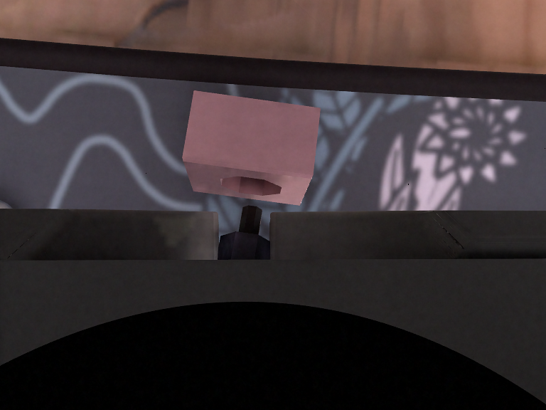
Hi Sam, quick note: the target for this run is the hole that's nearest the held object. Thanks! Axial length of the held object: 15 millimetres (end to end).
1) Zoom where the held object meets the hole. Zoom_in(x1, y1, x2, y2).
zoom_in(200, 140, 340, 280)
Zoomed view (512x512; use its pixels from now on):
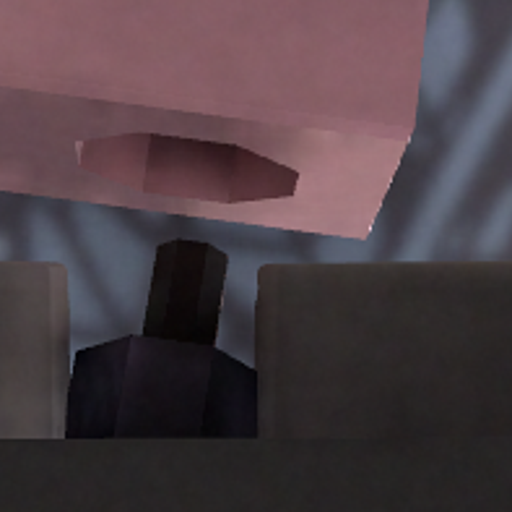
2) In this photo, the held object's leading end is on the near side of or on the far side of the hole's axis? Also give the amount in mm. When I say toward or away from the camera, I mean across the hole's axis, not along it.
5.9 mm to the far side
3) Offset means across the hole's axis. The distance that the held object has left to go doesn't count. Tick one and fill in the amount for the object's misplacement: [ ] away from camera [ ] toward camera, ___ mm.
Away from camera, 5.9 mm
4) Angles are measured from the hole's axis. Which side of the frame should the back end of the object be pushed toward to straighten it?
Right
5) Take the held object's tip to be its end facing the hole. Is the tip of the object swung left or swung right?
It's swung right.
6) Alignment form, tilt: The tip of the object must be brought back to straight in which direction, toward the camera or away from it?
The tip must be brought back 14° toward the camera.
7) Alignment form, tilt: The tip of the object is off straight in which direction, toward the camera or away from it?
The tip is off straight by 14° away from the camera.
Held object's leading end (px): (192, 257)
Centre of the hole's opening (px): (186, 169)
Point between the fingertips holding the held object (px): (162, 391)
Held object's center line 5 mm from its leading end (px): (178, 344)
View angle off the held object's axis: 63°
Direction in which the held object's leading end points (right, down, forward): [0.13, -0.87, 0.47]
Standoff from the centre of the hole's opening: 2.9 mm
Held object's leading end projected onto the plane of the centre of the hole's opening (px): (200, 202)
